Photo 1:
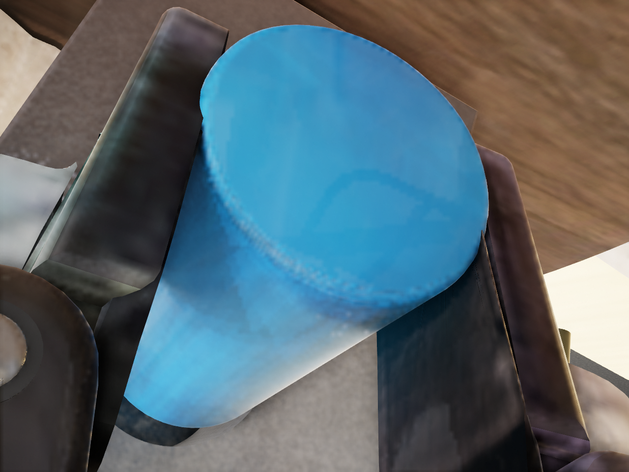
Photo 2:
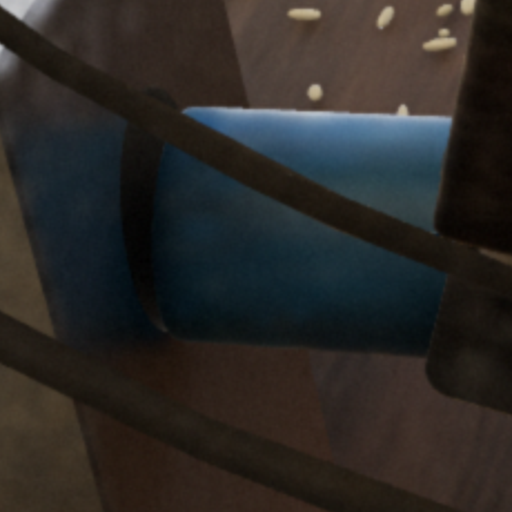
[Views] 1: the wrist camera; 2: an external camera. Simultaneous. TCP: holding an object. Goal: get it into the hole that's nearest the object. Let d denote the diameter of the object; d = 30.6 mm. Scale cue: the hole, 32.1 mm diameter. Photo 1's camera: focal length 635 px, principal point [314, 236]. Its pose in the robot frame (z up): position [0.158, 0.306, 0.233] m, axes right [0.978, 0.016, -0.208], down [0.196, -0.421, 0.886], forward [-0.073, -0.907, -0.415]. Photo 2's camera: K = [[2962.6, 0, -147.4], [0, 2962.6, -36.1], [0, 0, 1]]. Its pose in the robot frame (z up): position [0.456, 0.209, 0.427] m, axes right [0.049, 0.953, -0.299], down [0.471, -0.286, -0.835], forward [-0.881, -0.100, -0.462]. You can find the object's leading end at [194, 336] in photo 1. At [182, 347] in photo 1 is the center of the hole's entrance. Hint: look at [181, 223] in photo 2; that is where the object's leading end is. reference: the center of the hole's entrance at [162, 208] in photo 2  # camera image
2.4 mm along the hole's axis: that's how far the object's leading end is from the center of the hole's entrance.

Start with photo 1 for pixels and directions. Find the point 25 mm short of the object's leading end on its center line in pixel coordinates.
[242, 282]

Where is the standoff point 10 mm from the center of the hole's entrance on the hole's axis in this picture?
[194, 337]

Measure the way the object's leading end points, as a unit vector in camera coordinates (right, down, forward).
[-0.42, 0.42, 0.80]

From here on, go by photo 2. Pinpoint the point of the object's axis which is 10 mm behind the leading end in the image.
[256, 228]

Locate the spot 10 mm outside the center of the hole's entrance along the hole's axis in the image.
[235, 203]

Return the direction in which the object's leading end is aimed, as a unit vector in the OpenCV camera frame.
[-0.93, -0.03, 0.37]

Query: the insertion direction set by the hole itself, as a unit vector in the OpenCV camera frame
[-0.90, 0.09, 0.42]

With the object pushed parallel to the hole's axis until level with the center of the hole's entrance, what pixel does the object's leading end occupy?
[164, 224]

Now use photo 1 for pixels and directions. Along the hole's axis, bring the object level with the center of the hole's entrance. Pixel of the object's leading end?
[191, 338]

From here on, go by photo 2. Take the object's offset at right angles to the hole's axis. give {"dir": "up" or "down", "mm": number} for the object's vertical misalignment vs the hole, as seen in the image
{"dir": "down", "mm": 2.1}

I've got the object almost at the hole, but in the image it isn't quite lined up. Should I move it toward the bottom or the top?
top

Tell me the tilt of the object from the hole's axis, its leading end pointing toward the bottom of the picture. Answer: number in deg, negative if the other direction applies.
-7

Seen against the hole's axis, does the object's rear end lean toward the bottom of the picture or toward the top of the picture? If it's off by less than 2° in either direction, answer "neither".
down

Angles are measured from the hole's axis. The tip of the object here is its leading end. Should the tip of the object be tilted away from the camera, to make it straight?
Yes

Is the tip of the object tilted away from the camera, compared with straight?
No

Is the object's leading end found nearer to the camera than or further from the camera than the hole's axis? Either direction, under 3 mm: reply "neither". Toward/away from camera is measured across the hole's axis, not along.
neither

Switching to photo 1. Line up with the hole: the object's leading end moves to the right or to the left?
left

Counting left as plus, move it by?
1.5 mm
